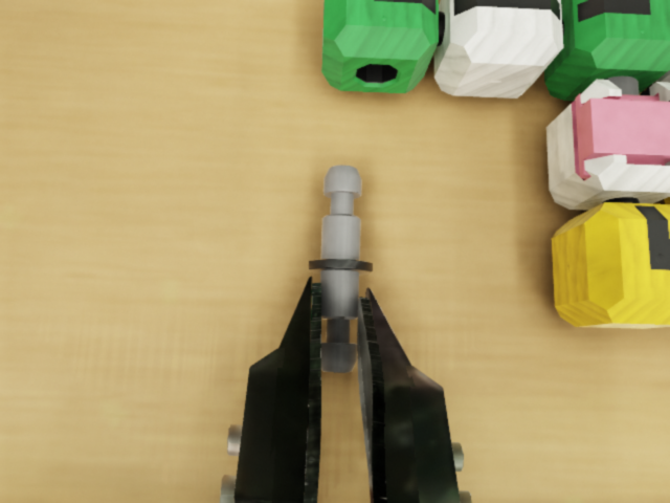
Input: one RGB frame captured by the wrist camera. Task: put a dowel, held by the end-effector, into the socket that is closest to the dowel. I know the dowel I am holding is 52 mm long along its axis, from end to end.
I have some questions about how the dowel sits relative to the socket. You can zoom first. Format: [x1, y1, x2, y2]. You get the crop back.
[180, 0, 550, 370]
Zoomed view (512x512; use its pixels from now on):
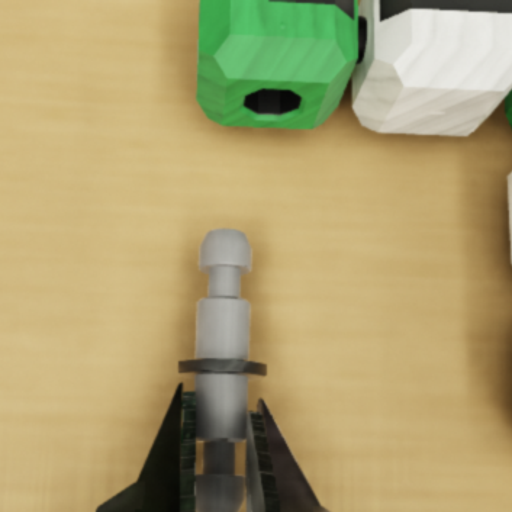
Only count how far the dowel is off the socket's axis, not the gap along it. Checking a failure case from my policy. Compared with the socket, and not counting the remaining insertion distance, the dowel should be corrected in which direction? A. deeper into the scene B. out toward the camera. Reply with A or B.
B
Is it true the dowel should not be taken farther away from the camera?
Yes
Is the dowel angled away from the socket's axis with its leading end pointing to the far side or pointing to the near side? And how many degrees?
0.4° to the near side
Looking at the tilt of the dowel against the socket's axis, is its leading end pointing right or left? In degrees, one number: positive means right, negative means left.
0.3
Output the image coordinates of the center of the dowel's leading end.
[225, 233]
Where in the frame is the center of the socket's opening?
[272, 104]
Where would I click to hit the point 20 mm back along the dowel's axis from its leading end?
[222, 338]
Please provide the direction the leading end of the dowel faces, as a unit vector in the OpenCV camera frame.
[0.03, -0.99, 0.15]
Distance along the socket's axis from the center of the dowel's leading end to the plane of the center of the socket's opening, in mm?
25 mm
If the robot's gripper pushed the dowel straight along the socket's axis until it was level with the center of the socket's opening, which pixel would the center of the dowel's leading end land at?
[229, 108]
